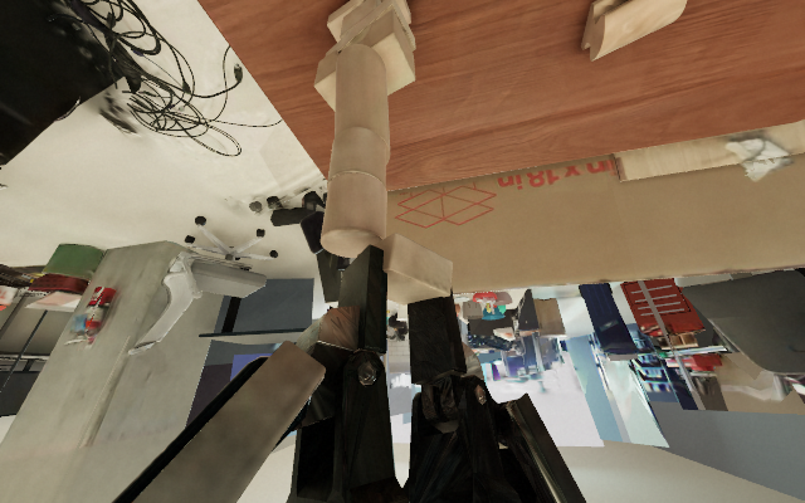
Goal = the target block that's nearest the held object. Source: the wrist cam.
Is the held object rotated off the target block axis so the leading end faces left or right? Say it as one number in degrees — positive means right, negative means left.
10

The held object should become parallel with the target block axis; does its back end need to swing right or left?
Right

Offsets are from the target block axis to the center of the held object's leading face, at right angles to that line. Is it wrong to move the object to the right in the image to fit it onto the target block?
Yes

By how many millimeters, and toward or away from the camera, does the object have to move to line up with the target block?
5.7 mm away from the camera.

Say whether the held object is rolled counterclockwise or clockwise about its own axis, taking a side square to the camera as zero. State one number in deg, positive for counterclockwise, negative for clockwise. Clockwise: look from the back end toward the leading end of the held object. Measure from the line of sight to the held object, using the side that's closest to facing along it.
-33

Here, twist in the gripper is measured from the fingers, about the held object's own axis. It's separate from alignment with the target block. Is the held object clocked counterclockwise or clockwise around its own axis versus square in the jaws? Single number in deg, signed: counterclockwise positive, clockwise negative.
0

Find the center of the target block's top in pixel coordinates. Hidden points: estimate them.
(353, 245)

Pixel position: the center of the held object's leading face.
(403, 257)

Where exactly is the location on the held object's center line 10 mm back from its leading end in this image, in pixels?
(399, 279)

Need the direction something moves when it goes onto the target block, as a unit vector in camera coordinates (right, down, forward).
[-0.02, -0.90, 0.44]

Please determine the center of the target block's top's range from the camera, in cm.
11.5 cm

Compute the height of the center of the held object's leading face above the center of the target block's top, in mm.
7.9 mm

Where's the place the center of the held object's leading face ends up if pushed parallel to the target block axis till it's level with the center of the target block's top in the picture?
(403, 241)
